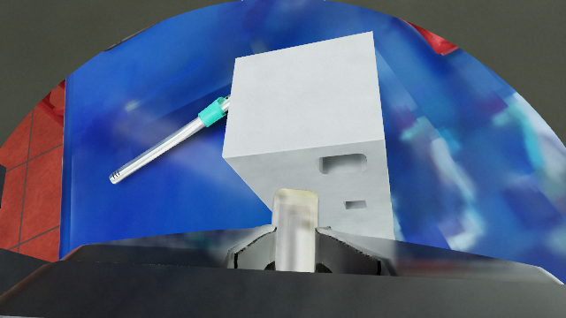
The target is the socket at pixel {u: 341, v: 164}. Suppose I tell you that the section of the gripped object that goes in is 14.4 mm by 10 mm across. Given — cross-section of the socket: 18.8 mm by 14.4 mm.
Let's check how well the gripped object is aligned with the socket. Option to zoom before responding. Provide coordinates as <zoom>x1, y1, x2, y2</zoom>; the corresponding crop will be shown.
<zoom>170, 38, 450, 318</zoom>
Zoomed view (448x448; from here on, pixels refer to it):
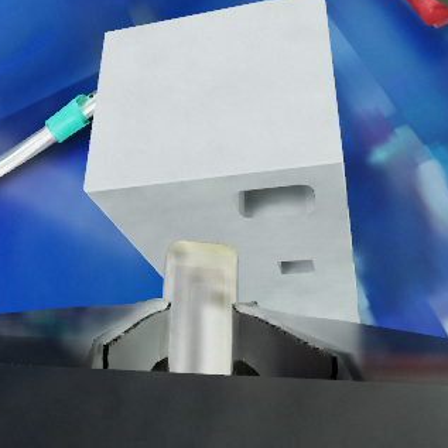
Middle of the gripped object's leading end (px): [201, 246]
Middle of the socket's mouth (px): [274, 202]
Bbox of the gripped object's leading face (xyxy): [165, 235, 239, 256]
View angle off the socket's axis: 62.1°
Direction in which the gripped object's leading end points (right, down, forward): [0.05, -0.91, 0.42]
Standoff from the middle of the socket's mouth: 15.8 mm
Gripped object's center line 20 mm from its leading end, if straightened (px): [199, 342]
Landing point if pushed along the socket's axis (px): [202, 181]
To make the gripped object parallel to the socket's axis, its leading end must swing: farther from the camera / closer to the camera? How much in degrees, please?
Farther, 3.7°
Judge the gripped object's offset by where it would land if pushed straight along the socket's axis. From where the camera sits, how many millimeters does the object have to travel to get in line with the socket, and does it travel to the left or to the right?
16.3 mm, to the right
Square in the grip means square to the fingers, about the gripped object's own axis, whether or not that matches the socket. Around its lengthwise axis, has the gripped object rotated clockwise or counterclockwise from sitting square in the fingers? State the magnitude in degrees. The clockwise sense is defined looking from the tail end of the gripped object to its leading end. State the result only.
Clockwise, 9.0°
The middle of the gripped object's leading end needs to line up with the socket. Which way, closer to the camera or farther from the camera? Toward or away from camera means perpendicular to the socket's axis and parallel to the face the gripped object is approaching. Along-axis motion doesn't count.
Farther
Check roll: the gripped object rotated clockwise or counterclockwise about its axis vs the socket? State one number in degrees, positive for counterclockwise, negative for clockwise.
-25.9
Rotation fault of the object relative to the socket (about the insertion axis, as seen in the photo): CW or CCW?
CW
